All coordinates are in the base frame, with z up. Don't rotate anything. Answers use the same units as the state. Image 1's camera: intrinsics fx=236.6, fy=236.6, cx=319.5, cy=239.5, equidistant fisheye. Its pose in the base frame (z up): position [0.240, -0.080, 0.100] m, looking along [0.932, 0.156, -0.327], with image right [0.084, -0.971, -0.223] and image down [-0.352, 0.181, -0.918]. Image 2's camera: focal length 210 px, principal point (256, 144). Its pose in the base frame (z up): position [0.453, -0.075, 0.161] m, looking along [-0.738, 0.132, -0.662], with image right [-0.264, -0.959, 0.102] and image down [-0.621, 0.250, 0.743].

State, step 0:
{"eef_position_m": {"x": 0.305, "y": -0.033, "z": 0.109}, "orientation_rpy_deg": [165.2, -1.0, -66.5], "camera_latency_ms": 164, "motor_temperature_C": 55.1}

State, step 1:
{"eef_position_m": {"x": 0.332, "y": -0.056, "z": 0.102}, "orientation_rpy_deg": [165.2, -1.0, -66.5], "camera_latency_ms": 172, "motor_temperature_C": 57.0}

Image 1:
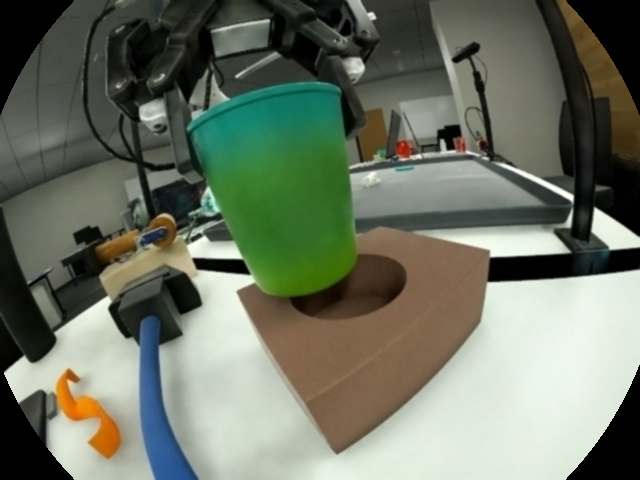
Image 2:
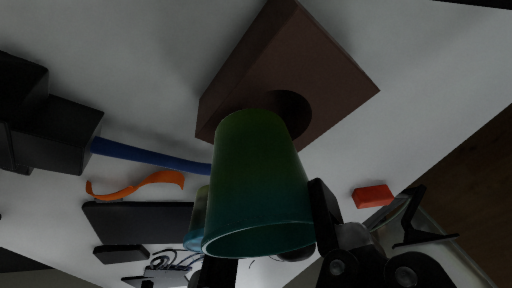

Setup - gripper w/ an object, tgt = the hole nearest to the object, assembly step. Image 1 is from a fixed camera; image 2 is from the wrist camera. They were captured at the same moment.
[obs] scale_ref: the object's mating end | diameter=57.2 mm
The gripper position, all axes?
{"x": 0.332, "y": -0.056, "z": 0.102}

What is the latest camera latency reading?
172 ms

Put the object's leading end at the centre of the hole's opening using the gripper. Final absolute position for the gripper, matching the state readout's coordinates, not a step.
{"x": 0.328, "y": -0.075, "z": 0.093}

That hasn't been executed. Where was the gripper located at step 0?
{"x": 0.305, "y": -0.033, "z": 0.109}
